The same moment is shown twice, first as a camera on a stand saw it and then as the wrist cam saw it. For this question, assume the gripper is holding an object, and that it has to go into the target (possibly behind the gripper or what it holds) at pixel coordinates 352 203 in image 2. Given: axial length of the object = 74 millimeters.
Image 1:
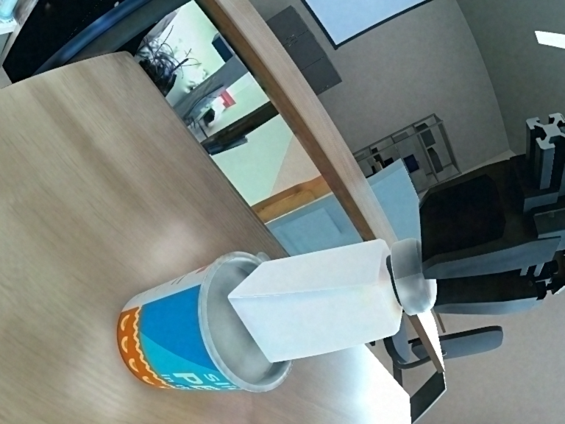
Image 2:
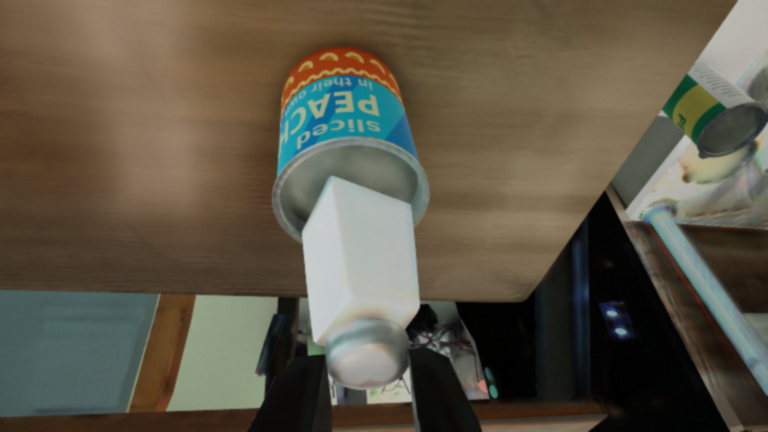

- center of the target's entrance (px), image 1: (256, 319)
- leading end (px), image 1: (265, 309)
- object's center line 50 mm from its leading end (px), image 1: (370, 288)
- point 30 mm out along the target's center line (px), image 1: (313, 304)
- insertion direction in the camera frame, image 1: [-0.81, 0.39, 0.43]
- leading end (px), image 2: (354, 218)
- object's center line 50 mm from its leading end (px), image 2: (365, 310)
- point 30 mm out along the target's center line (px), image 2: (357, 257)
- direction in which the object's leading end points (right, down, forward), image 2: [-0.12, -0.63, 0.77]
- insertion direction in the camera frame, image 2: [-0.12, -0.71, 0.69]
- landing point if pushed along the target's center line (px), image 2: (353, 209)
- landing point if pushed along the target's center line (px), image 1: (256, 312)
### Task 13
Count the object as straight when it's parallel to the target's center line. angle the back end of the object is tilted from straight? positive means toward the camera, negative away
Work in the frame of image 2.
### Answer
+6°
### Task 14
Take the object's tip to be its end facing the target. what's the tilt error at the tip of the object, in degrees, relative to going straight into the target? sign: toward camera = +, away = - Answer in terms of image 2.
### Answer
-6°
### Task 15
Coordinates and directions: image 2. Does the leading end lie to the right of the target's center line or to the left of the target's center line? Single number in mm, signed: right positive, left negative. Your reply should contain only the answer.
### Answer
0.3
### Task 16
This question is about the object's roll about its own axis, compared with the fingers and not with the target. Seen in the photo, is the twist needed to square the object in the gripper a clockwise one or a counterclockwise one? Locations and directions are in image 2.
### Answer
It's a counterclockwise twist.
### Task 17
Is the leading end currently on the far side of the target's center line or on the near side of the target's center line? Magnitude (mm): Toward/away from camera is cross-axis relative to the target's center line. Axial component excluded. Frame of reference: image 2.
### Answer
far side, 3.8 mm
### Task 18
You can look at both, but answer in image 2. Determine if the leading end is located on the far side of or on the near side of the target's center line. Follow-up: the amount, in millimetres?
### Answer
far side, 3.8 mm
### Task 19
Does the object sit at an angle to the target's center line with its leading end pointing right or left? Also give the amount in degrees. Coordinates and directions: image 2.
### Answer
left, 1 deg
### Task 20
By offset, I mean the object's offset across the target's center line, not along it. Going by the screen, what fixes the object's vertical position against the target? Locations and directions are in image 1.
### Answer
Bring it lower
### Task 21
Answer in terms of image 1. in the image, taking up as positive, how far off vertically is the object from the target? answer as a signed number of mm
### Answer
+3.4 mm
